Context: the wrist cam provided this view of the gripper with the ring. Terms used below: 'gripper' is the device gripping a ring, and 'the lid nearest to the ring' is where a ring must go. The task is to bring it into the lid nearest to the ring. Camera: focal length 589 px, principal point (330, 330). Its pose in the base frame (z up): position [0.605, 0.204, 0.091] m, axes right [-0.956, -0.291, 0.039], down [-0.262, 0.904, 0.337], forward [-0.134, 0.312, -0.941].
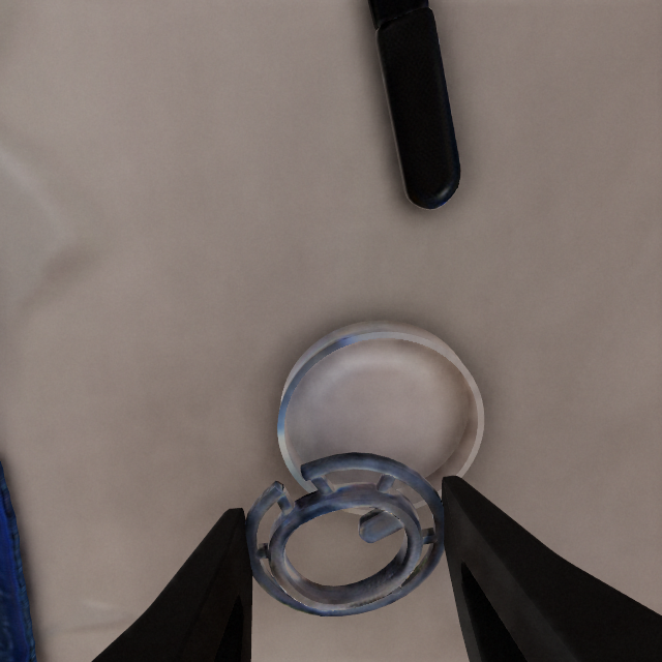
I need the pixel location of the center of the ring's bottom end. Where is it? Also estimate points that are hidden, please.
(341, 534)
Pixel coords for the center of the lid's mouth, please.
(381, 429)
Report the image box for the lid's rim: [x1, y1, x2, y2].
[284, 338, 477, 510]
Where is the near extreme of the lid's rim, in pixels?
(368, 339)
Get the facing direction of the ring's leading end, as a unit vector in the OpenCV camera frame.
[-0.05, -0.44, 0.90]
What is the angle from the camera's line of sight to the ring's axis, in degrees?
45
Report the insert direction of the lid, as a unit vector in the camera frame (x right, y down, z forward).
[-0.04, -0.34, 0.94]
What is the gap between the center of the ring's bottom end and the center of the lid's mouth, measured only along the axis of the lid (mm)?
27.0
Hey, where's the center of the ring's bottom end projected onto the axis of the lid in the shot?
(398, 500)
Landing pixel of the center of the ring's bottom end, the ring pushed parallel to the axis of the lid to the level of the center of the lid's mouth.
(335, 458)
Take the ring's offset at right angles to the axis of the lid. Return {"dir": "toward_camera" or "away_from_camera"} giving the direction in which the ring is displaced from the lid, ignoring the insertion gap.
{"dir": "away_from_camera"}
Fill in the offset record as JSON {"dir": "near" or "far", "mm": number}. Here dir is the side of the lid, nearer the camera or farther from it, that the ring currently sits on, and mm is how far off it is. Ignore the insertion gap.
{"dir": "far", "mm": 5.6}
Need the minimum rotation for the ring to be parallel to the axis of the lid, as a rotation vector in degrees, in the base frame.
[6, 3, 0]
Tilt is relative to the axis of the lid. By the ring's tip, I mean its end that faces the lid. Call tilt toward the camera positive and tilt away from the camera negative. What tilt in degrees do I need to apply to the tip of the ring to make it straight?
-7°
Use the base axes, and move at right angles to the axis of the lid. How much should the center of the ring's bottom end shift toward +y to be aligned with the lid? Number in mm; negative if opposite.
-10.1
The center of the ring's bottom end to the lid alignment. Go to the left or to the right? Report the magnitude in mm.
11.6 mm right
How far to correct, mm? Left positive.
-11.6 mm
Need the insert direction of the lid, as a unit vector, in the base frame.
[0.00, 0.00, -1.00]
